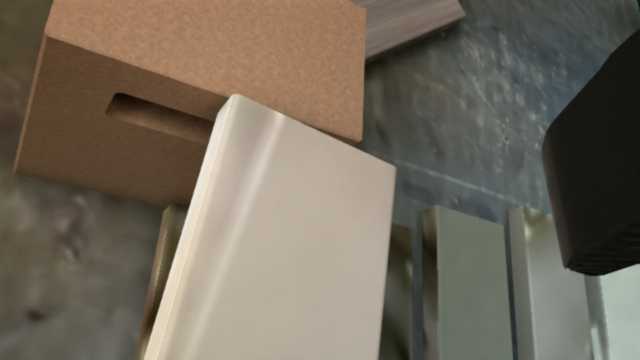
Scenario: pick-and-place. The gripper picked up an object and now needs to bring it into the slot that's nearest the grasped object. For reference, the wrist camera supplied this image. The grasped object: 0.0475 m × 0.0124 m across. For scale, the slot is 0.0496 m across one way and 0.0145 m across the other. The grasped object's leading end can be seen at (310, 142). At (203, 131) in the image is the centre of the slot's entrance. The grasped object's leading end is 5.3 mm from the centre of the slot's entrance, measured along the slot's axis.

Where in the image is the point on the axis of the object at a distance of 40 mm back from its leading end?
(281, 293)

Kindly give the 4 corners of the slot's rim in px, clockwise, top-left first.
(116, 90), (295, 147), (272, 164), (103, 114)

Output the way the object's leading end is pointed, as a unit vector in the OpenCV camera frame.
[0.15, -0.86, 0.49]

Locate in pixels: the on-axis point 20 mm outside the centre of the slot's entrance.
(192, 200)

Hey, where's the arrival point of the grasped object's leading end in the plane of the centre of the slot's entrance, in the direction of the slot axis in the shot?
(311, 123)

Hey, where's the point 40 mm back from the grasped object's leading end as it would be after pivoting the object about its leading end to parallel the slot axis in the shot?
(298, 300)

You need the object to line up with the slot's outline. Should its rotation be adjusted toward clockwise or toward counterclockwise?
It should be adjusted toward clockwise.

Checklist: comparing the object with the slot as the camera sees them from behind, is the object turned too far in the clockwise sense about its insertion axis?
No

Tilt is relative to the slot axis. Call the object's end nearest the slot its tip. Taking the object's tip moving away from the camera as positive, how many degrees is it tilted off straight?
5.7°

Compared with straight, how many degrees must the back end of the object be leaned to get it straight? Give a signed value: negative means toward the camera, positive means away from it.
+5.7°

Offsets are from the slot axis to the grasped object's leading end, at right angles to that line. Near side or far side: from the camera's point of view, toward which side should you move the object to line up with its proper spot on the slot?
Far side

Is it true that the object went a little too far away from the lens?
No
